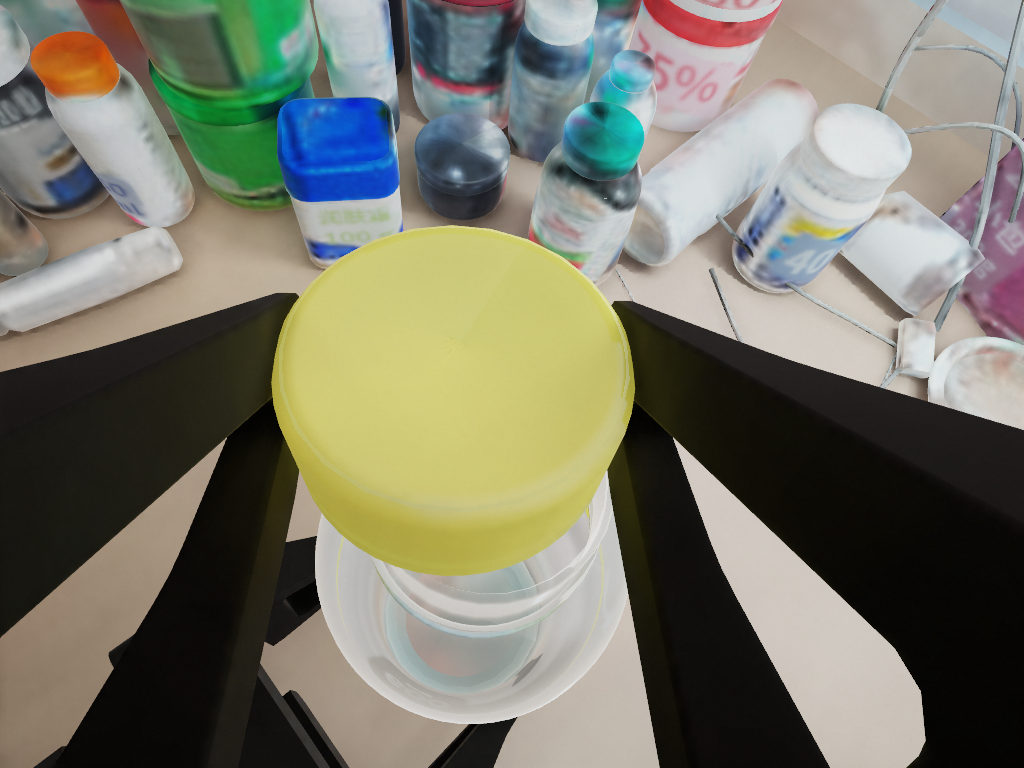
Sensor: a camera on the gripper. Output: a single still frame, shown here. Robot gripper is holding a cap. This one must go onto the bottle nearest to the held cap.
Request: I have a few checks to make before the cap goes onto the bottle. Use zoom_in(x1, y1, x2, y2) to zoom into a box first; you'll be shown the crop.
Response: zoom_in(210, 250, 710, 750)
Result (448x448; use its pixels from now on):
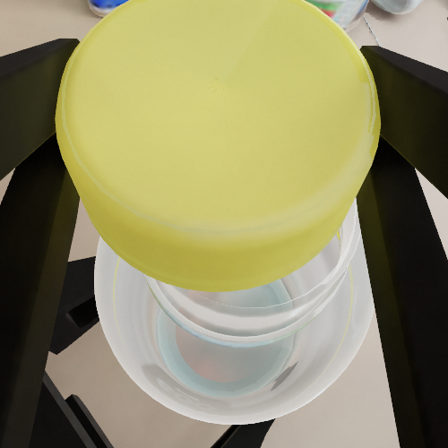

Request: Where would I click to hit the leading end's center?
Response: x=220, y=156

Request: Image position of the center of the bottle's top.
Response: x=252, y=198

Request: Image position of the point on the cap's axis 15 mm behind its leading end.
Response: x=222, y=100

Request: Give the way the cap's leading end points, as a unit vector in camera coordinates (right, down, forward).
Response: [-0.09, 0.55, 0.83]

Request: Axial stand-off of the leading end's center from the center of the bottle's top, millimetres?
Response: 7.4 mm

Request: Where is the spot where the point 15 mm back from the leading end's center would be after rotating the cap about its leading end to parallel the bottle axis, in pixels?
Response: x=220, y=115

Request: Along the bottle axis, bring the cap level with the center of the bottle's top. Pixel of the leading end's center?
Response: x=221, y=172

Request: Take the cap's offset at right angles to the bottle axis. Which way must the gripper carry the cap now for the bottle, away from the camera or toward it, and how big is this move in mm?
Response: Toward the camera, 3.9 mm.

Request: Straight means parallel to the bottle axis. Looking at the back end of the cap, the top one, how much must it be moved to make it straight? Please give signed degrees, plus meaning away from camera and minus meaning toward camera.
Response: -8°

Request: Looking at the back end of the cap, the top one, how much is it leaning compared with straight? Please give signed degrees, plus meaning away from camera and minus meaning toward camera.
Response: +8°

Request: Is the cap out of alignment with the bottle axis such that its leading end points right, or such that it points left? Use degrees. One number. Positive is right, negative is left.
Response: 0
